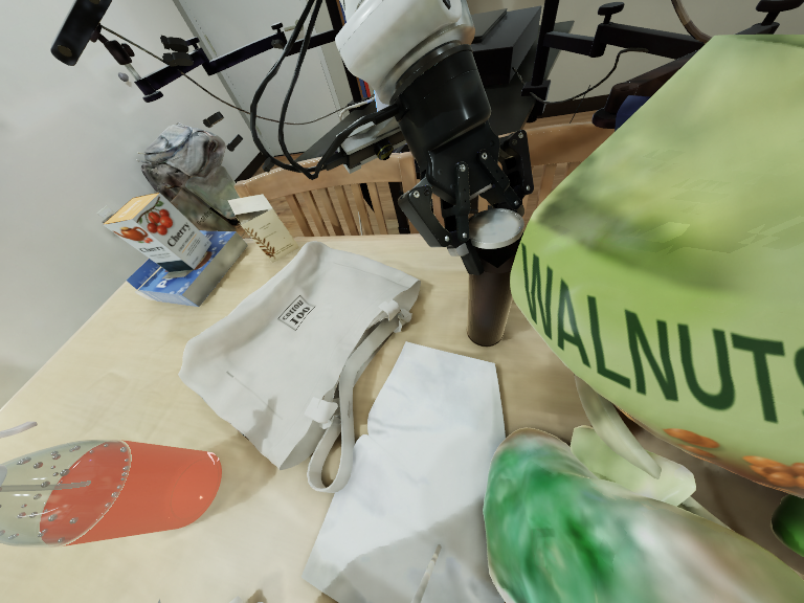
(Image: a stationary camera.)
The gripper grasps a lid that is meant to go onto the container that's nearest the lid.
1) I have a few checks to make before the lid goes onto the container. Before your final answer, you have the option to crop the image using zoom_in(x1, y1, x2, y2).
zoom_in(430, 190, 550, 310)
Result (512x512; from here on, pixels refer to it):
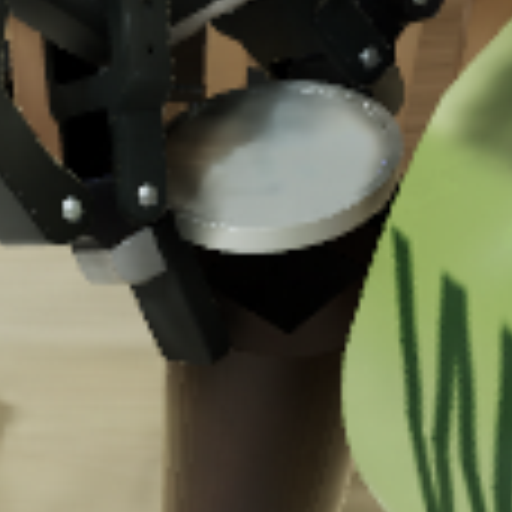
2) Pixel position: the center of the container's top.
[281, 273]
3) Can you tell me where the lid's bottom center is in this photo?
[267, 175]
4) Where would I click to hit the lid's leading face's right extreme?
[400, 170]
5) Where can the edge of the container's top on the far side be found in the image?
[290, 197]
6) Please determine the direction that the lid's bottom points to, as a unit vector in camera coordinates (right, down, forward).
[0.26, 0.63, 0.73]
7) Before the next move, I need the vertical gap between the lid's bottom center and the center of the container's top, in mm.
23.4 mm
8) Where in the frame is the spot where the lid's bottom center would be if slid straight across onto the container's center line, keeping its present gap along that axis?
[292, 200]
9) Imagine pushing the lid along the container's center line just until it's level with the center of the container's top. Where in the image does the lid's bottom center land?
[258, 248]
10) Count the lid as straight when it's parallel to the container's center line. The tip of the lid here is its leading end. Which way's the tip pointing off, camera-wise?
Toward the camera.
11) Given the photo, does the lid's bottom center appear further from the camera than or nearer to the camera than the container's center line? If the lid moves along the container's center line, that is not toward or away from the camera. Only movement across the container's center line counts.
Further
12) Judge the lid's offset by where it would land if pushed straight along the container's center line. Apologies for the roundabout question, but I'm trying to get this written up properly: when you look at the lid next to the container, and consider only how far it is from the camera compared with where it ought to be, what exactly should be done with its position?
Move it closer to the camera
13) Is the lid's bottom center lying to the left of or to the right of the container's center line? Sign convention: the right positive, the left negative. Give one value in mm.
-6.1
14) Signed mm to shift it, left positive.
-6.1 mm
